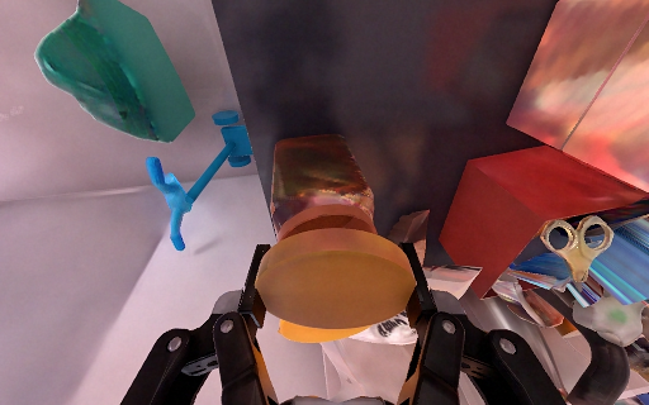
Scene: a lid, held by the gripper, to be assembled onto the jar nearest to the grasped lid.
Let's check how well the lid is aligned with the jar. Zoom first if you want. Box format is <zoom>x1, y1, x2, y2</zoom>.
<zoom>200, 50, 460, 310</zoom>
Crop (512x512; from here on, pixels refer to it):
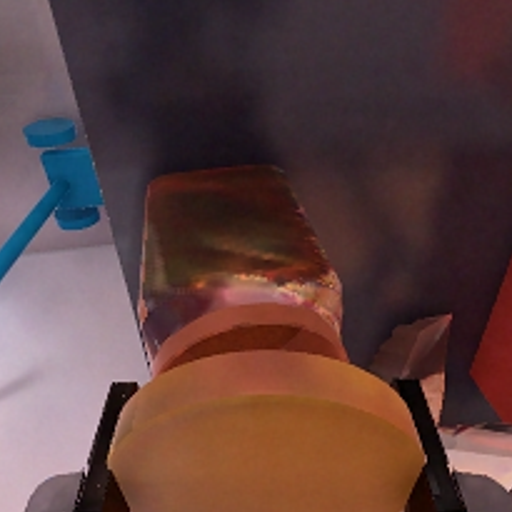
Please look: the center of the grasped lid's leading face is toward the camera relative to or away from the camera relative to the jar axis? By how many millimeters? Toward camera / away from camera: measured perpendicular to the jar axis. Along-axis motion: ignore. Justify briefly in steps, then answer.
Leading end at (263, 450), jar at (253, 393)
Gap along the axis ≈ 35.0 mm
Pushed straight on, it lands at (245, 353)
Its miss has a component of 40.3 px toward the camera
Scale that way ≈ 1.78 px/mm
Offset = 40.3 / 1.78 = 22.6 mm
Answer: 22.6 mm toward
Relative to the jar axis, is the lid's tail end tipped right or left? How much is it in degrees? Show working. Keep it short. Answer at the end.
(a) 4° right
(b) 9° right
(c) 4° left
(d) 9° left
Leading end at (263, 450)
10 mm back along its center line: (264, 486)
If it were straight, that would be at (270, 486)
The difference has a component of 5.9 px left
At about 3.94 px/mm, that's 5.9 / 3.94 = 1.5 mm
Its tail end leans asin(1.5 / 10) = 9° that way, so its leading end points right
Answer: d
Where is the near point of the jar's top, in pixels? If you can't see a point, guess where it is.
(239, 323)
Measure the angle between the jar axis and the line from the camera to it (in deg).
54
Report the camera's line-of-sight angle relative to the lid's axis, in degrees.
60
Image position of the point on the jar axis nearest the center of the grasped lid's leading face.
(271, 486)
